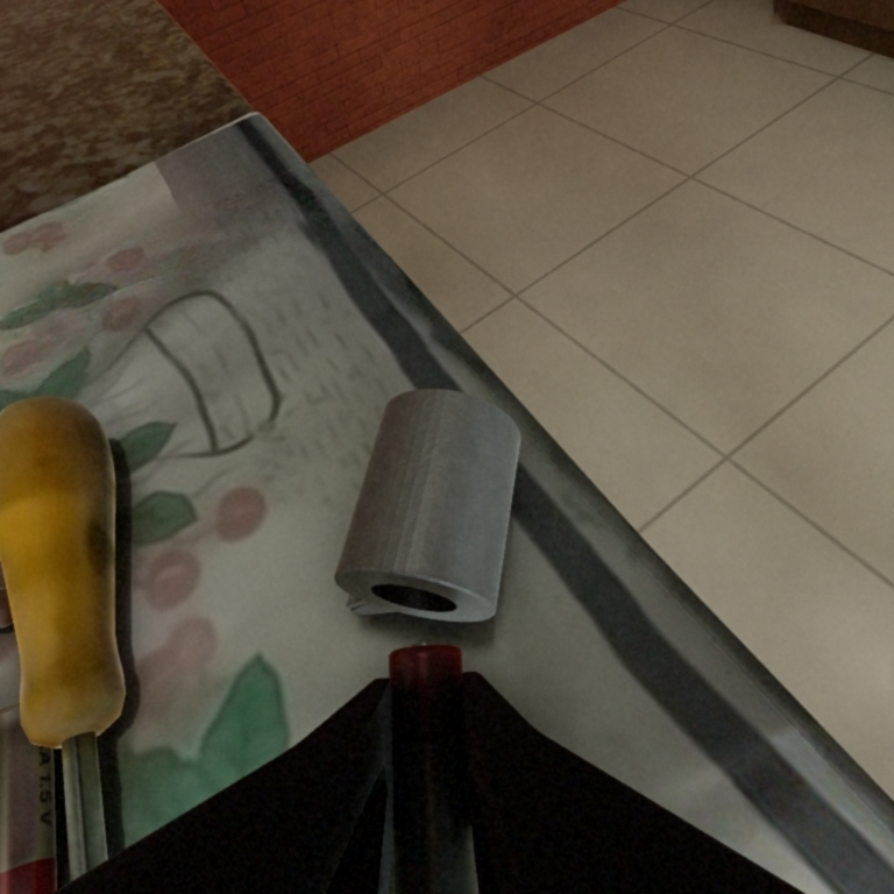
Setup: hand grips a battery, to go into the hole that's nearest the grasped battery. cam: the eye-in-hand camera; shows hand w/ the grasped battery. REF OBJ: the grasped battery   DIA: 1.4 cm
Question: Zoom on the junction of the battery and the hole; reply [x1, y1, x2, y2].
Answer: [200, 474, 620, 894]
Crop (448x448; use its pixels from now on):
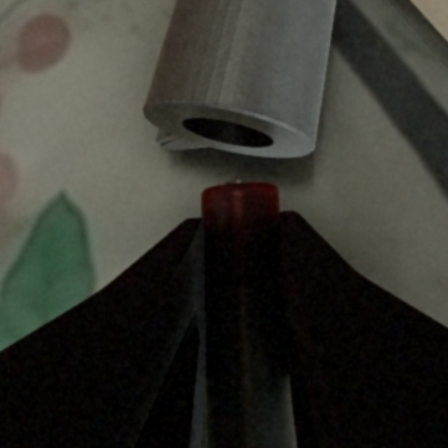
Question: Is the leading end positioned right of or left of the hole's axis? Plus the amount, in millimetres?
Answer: 4 mm right
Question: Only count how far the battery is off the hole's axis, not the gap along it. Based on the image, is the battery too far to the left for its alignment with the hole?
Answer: No
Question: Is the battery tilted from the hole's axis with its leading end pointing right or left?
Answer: left
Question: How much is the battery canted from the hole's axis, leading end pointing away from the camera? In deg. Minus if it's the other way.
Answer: -0.9
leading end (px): [239, 180]
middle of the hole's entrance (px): [227, 133]
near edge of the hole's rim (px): [229, 121]
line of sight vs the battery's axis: 82.7°
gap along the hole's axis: 8 mm
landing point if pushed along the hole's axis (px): [248, 135]
